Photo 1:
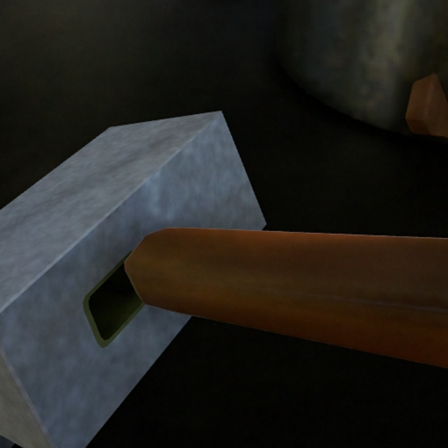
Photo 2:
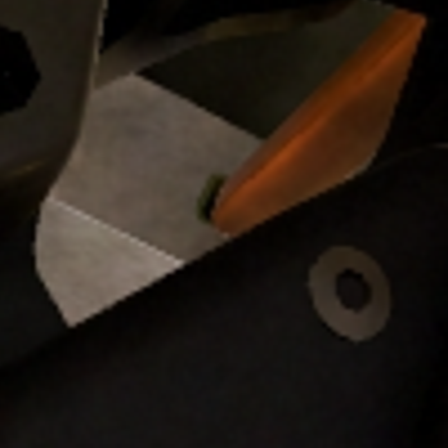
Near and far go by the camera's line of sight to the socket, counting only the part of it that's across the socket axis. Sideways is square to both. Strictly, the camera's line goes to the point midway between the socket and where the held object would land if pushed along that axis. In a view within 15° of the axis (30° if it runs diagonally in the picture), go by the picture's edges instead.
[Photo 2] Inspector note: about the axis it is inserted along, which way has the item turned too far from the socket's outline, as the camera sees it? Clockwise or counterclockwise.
counterclockwise
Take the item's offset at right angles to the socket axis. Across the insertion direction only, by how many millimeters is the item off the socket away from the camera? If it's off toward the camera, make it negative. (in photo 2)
-6.1 mm
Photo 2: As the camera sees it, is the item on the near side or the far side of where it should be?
the near side
